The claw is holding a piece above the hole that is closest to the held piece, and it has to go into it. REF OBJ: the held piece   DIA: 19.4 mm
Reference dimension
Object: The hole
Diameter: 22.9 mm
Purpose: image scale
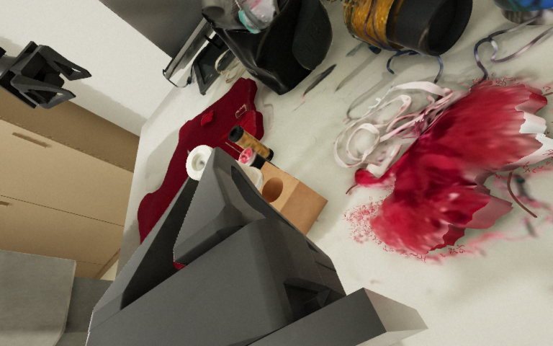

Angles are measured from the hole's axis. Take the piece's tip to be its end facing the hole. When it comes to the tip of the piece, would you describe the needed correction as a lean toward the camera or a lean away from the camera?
Toward
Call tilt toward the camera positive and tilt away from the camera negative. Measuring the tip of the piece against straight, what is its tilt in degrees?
-20.9°
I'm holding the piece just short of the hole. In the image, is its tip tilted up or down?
Up
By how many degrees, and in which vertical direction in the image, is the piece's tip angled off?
5.6° up
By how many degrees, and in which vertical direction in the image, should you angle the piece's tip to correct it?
5.6° down
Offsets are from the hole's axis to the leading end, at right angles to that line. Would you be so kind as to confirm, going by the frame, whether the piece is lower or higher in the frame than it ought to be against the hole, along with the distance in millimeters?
Lower, 1 mm
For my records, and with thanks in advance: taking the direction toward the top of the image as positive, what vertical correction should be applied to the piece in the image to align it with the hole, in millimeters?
+1 mm
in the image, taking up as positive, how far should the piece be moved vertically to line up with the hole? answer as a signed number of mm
+1 mm
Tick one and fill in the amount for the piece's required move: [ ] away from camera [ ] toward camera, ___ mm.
Away from camera, 2 mm
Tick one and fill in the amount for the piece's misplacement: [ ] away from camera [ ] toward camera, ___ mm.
Toward camera, 2 mm
